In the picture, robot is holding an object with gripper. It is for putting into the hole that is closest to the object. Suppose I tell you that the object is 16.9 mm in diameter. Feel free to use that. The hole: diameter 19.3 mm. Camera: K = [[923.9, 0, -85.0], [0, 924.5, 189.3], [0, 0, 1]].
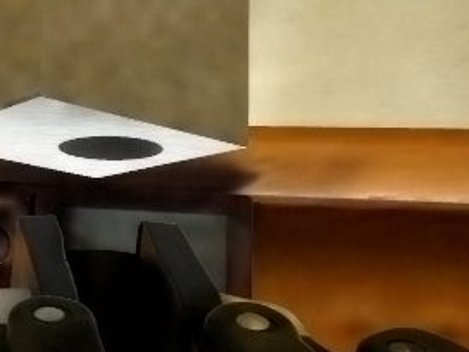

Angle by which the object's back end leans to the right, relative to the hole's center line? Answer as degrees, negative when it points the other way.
1

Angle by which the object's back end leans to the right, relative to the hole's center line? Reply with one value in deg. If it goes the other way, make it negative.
1

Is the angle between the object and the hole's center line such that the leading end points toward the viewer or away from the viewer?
Away

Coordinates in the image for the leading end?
(94, 256)

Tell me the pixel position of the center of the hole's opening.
(109, 148)

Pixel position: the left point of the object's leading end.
(48, 255)

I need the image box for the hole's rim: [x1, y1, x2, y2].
[58, 136, 163, 160]

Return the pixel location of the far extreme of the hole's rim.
(109, 160)

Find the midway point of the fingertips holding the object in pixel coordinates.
(92, 264)

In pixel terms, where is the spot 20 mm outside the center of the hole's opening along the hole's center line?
(106, 254)

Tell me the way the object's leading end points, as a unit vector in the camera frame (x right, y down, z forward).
[0.05, -0.97, 0.23]

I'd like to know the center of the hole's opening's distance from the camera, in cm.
17.7 cm

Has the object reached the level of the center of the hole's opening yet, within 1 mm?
No

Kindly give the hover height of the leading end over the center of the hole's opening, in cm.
2.0 cm

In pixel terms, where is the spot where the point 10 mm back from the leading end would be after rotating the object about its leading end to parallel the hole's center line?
(92, 311)

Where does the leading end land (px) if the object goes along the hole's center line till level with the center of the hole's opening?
(98, 148)
